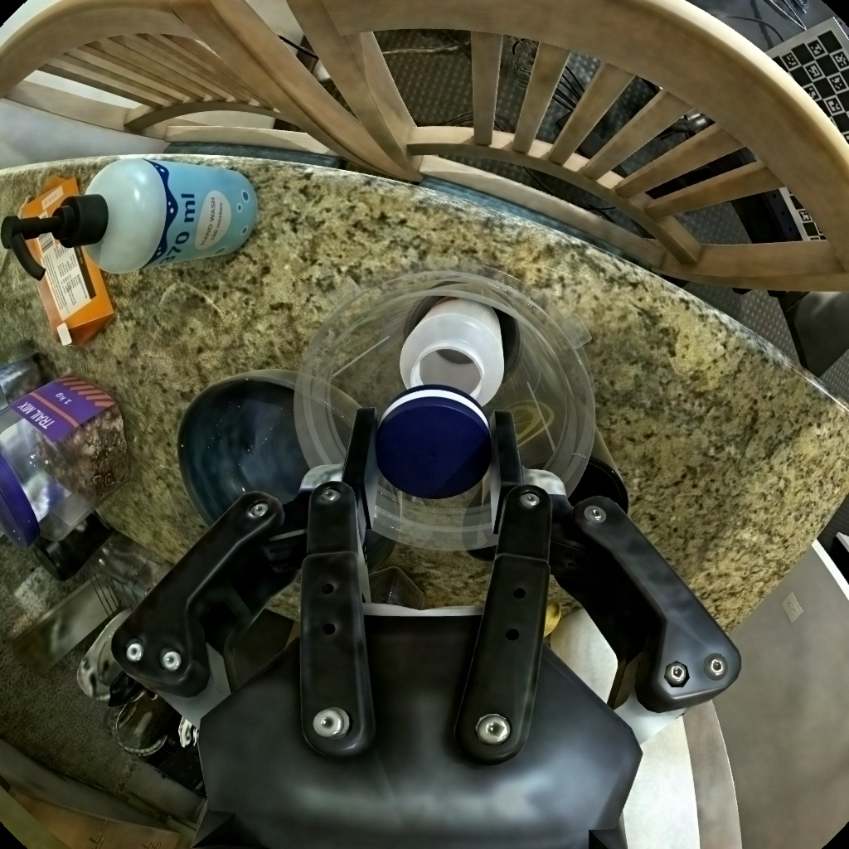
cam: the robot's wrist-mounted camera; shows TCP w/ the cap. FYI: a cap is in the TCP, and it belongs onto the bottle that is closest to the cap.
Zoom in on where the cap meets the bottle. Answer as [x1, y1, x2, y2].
[330, 290, 560, 520]
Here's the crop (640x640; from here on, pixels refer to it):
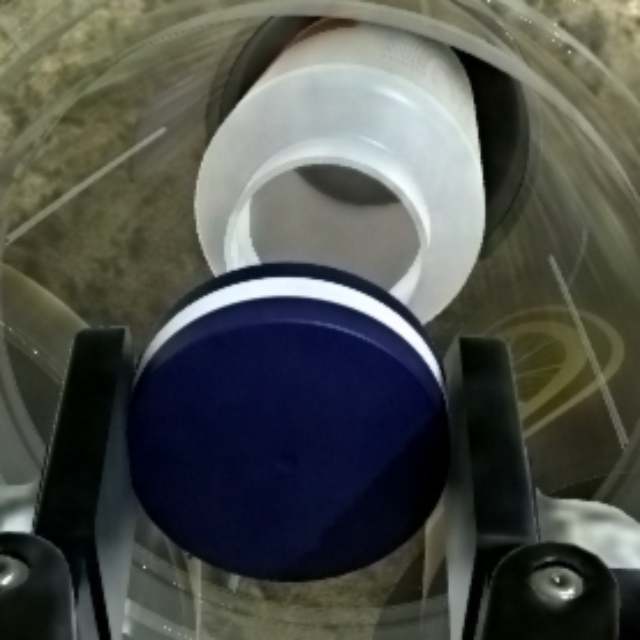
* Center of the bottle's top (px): x=325, y=255
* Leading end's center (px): x=290, y=401
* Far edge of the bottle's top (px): x=299, y=345
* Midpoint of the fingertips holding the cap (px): x=288, y=384
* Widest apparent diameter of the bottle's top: 206 px
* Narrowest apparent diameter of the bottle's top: 190 px
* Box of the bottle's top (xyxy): [224, 154, 429, 350]
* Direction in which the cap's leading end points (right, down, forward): [0.05, -0.53, 0.85]
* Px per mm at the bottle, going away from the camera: 6.1
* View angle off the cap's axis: 33 degrees
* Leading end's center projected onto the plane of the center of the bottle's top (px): x=319, y=299
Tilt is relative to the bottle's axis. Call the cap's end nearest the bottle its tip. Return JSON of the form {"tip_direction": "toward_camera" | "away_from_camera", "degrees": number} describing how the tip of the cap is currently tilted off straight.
{"tip_direction": "toward_camera", "degrees": 4}
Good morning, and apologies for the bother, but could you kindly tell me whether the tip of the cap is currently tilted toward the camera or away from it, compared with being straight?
Toward
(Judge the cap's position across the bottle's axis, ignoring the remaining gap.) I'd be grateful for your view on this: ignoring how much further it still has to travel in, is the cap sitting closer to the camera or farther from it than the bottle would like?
farther
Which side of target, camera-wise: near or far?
Far.
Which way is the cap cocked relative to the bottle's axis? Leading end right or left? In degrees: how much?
Left, 7 degrees
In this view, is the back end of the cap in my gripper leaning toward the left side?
No
